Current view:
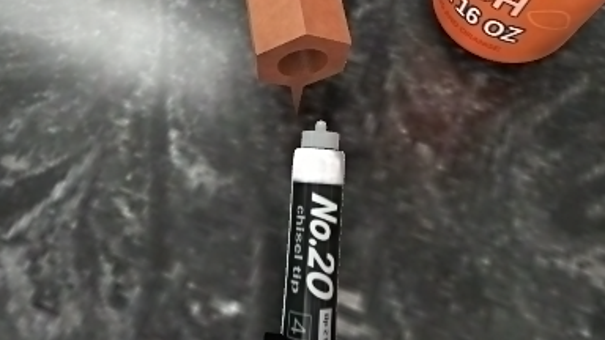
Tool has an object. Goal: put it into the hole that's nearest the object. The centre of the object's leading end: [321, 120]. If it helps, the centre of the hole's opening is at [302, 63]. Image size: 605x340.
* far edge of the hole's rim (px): [305, 75]
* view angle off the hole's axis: 60 degrees
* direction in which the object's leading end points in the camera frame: [0.07, -0.99, 0.10]
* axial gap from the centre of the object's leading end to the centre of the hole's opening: 23 mm
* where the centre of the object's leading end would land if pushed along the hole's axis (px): [310, 62]
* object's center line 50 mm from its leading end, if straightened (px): [350, 270]
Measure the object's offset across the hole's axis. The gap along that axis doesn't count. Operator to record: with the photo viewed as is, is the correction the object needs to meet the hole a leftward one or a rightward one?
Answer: Leftward
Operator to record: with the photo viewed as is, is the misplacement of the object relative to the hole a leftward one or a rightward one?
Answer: Rightward
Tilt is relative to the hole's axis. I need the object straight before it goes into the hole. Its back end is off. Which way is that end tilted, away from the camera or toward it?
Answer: Away from the camera.
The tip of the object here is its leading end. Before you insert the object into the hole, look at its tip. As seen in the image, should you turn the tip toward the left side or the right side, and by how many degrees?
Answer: The left side, 14 degrees
